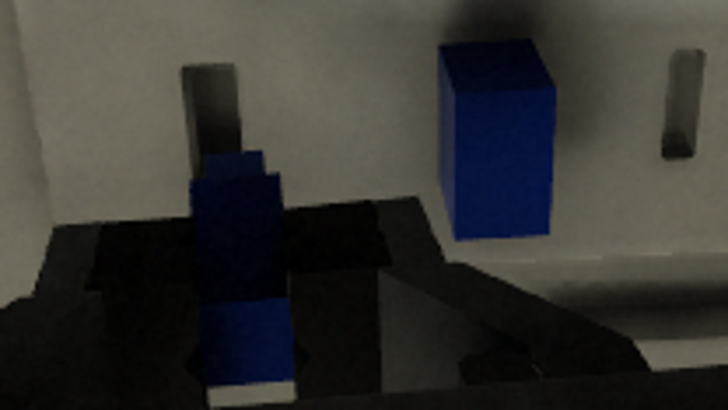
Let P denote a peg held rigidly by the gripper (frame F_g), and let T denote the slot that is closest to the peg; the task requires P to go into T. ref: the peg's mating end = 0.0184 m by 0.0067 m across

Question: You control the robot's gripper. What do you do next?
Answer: Tilt the peg's rear end 2.9° left and 3.9° away from the camera, pivoting on its leading end. Move the peg 4.5 mm left and 0.8 mm away from the camera. Then slide it straight in.

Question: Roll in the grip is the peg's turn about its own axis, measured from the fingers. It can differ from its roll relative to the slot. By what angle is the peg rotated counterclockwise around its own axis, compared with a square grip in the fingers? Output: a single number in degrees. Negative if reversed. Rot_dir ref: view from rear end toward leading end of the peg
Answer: 0.4

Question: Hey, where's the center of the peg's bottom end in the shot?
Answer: [241, 222]

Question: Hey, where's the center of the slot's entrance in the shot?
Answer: [214, 128]

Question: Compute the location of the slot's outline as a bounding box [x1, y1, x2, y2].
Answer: [179, 62, 247, 191]

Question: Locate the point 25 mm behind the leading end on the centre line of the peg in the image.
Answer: [246, 342]

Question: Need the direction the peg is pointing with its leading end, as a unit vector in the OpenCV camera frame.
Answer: [-0.04, -0.39, 0.92]

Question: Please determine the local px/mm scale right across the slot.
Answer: 7.2

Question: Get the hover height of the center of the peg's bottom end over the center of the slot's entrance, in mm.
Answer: 25.3 mm

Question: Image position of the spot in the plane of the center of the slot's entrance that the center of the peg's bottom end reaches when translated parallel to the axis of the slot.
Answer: [247, 126]
